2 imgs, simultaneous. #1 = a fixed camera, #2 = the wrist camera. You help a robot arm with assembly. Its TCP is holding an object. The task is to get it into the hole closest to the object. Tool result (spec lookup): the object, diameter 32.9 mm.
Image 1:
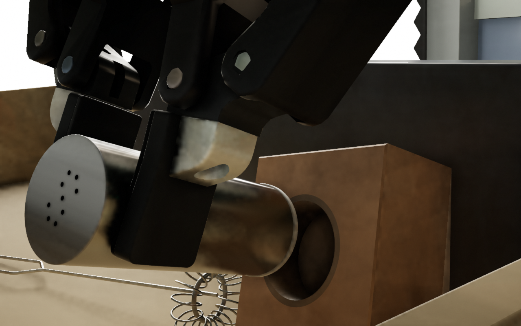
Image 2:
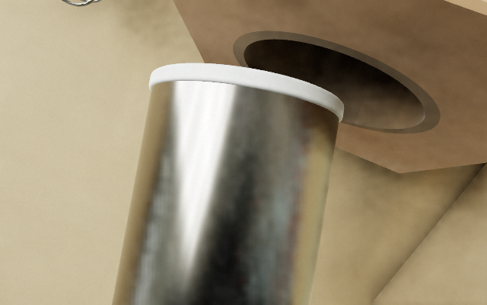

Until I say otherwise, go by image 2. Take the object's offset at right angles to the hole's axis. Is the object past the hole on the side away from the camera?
No

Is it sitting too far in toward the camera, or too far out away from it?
Too far in toward the camera

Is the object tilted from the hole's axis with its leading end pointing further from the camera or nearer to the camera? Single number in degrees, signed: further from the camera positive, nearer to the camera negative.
-1

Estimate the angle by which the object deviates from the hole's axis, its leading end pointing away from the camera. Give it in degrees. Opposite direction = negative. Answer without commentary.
-1

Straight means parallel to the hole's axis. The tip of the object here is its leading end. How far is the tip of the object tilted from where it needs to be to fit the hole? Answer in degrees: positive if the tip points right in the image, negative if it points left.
-14°

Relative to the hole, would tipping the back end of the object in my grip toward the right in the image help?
No
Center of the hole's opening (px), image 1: (297, 249)
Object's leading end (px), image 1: (258, 229)
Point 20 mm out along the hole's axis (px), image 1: (252, 241)
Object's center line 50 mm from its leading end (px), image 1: (154, 211)
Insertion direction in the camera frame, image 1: [0.76, 0.22, 0.61]
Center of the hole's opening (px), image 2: (327, 90)
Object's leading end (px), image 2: (247, 95)
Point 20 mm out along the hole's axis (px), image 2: (285, 189)
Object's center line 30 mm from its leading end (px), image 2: (218, 268)
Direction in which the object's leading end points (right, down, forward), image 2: [0.16, -0.98, 0.06]
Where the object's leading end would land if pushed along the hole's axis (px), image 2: (265, 55)
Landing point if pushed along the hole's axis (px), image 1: (275, 233)

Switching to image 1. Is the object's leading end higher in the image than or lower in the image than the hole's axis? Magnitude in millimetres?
Higher, 4 mm

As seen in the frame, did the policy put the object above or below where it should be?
Above
